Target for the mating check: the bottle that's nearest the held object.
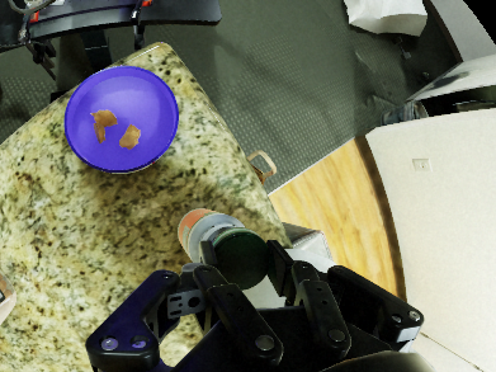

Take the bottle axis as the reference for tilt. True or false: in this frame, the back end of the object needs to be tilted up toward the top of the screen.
True

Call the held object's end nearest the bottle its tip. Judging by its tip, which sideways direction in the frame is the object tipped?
Right

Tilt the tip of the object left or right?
Left

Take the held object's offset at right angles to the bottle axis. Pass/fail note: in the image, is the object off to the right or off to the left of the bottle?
Off to the right

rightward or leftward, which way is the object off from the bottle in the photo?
rightward
